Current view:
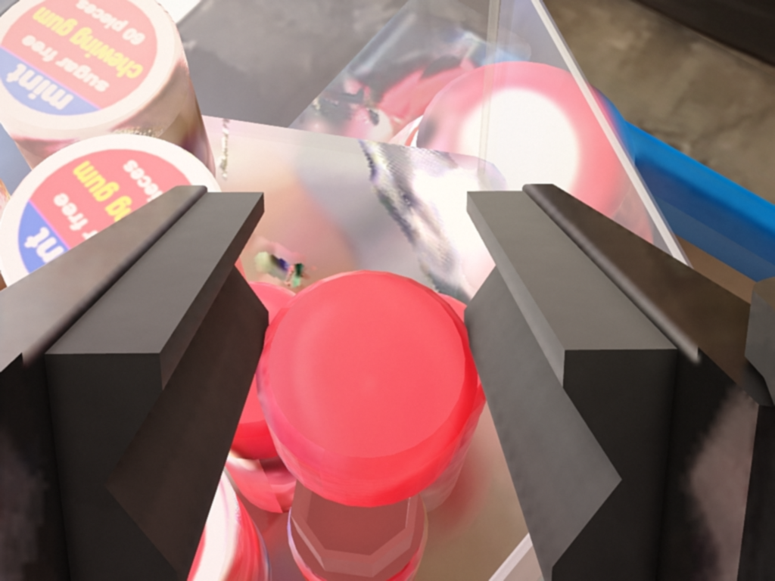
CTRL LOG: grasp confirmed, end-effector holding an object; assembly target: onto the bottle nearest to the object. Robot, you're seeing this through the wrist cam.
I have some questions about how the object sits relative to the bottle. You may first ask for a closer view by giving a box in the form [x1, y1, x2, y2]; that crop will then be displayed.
[130, 141, 570, 581]
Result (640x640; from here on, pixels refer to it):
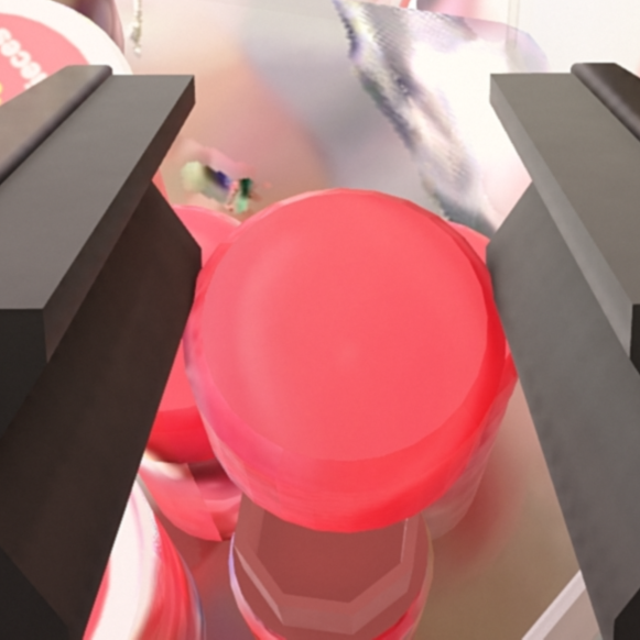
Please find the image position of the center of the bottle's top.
(328, 518)
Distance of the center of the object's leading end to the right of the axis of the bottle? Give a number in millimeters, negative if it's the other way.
2.2
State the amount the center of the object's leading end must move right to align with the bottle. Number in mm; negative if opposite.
-2.2
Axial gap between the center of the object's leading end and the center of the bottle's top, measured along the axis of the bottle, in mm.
Can't tell exactly when looking along the axis: about 23 to 41 mm. A side view would settle it.
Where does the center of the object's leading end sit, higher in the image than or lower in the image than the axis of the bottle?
higher
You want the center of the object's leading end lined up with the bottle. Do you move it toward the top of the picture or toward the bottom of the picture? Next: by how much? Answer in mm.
down, 5.8 mm
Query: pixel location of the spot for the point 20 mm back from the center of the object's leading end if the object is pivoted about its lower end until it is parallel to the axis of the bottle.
(343, 318)
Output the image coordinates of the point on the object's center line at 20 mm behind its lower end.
(344, 318)
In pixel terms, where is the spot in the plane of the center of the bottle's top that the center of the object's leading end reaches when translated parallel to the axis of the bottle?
(346, 472)
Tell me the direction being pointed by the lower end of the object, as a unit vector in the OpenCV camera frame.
[-0.02, 0.43, 0.90]
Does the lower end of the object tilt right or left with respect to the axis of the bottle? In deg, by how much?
0°
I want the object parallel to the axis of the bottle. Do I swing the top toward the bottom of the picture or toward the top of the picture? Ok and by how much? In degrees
0°
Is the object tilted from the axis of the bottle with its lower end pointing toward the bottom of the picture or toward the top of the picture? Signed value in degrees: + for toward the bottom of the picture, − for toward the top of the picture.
0
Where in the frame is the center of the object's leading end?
(345, 389)
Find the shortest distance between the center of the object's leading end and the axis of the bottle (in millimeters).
6.2 mm
